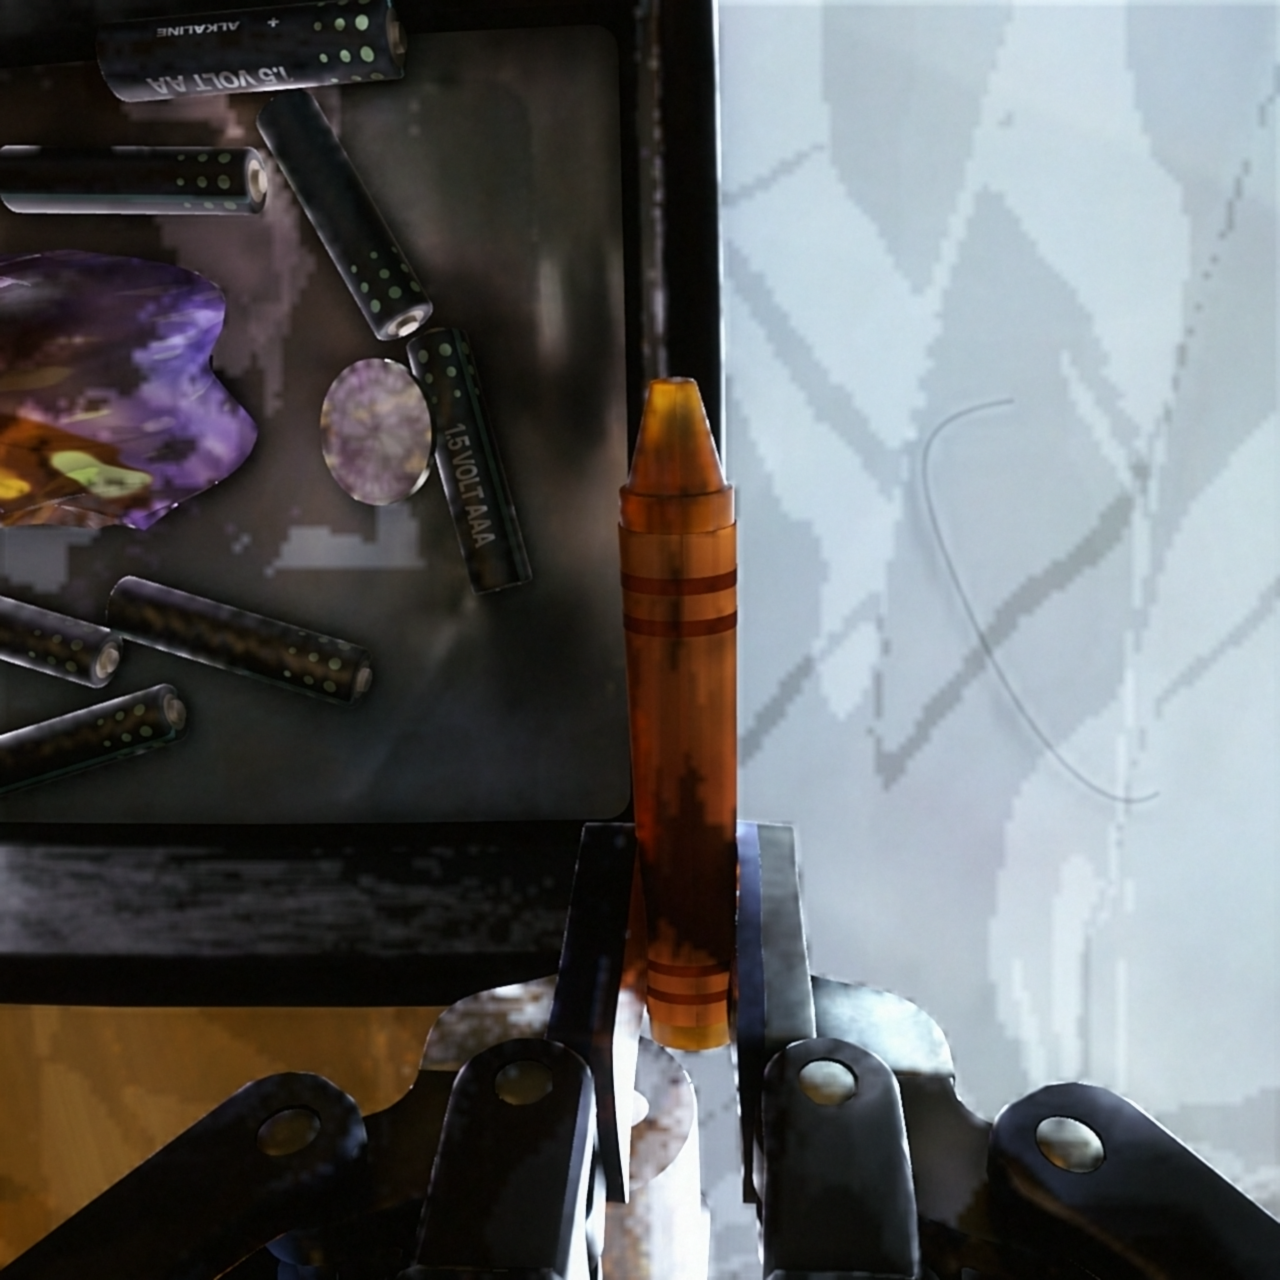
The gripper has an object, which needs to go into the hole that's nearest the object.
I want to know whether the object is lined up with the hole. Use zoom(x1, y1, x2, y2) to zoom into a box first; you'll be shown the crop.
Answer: zoom(460, 770, 940, 1250)
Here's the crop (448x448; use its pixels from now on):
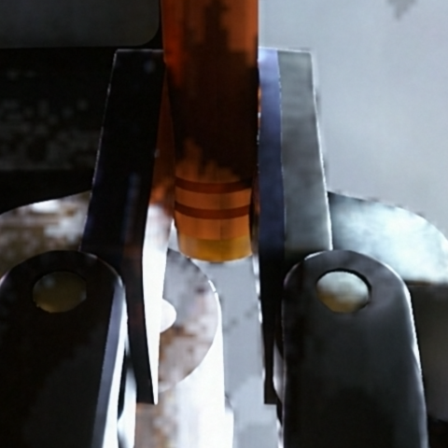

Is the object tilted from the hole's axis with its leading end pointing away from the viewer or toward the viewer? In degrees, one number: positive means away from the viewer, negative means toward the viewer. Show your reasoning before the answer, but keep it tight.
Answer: If it were straight, the object would be seen about 40° from end-on
It's seen about 40° from end-on
Its rear end leans 40 - 40 = 0°
Answer: 0

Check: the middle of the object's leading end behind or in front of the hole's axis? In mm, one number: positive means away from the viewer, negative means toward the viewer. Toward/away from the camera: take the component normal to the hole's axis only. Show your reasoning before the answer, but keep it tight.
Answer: Leading end at (217, 248), hole at (126, 315)
Gap along the axis ≈ 7.9 mm
Pushed straight in, it lands at (218, 285)
Its miss has a component of 22.7 px away from the viewer
Scale that way ≈ 5.99 px/mm
Offset = 22.7 / 5.99 = 3.8 mm
Answer: +3.8

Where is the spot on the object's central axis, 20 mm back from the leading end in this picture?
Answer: (214, 144)

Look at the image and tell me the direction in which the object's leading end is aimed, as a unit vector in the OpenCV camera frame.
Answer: [0.04, 0.84, 0.53]
